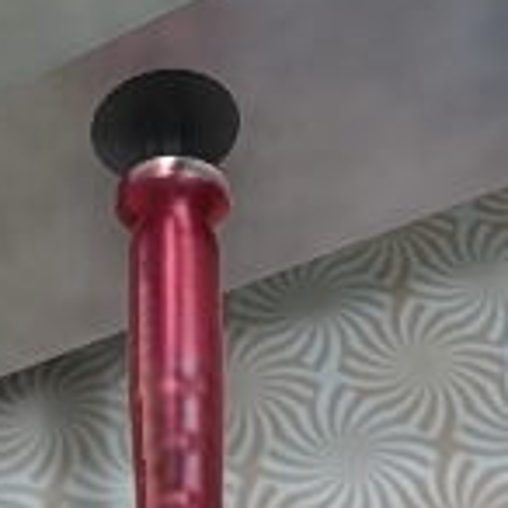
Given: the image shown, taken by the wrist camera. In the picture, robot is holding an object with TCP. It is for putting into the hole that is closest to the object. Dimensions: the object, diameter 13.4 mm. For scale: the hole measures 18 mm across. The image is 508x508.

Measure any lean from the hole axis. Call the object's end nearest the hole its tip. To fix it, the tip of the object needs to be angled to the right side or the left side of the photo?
It needs to be angled to the left side.
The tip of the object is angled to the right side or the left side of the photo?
It is angled to the right side.
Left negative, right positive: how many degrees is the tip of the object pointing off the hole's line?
5.7°
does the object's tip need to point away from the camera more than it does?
yes
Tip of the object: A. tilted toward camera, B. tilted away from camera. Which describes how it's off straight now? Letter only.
A
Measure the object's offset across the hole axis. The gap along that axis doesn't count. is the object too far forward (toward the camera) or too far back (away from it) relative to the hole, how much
too far back, 2.0 mm
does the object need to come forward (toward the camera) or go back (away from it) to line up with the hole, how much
forward, 2.0 mm
